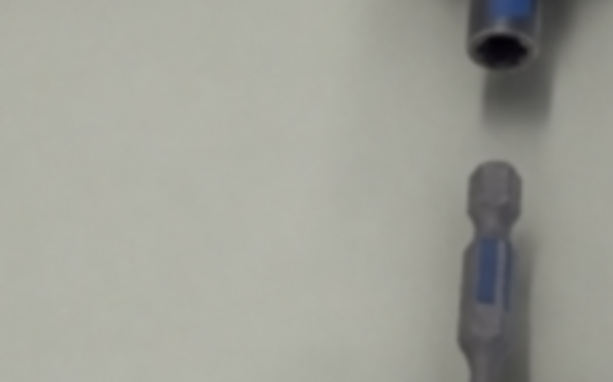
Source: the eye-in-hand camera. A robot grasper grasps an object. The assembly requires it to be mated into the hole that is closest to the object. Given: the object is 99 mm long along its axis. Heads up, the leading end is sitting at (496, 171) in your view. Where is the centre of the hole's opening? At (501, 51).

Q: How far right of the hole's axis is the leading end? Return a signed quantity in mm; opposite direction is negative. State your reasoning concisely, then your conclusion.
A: Leading end at (496, 171), hole at (501, 51)
Gap along the axis ≈ 19.1 mm
Pushed straight in, it lands at (503, 54)
Its miss has a component of 1.9 px right
Scale that way ≈ 7.03 px/mm
Offset = 1.9 / 7.03 = 0.3 mm
So: 0.3
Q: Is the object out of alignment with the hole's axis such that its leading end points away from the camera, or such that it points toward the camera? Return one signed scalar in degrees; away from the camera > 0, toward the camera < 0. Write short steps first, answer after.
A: Leading end at (496, 171)
20 mm back along its center line: (488, 304)
If it were straight, that would be at (487, 309)
The difference has a component of 4.6 px toward the camera
At about 2.87 px/mm, that's 4.6 / 2.87 = 1.6 mm
Its back end leans asin(1.6 / 20) = 5° that way, so its leading end points away from the camera
So: 5
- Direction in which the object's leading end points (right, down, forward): [0.09, -0.87, 0.48]
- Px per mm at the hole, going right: 7.0
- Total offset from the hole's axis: 0.7 mm
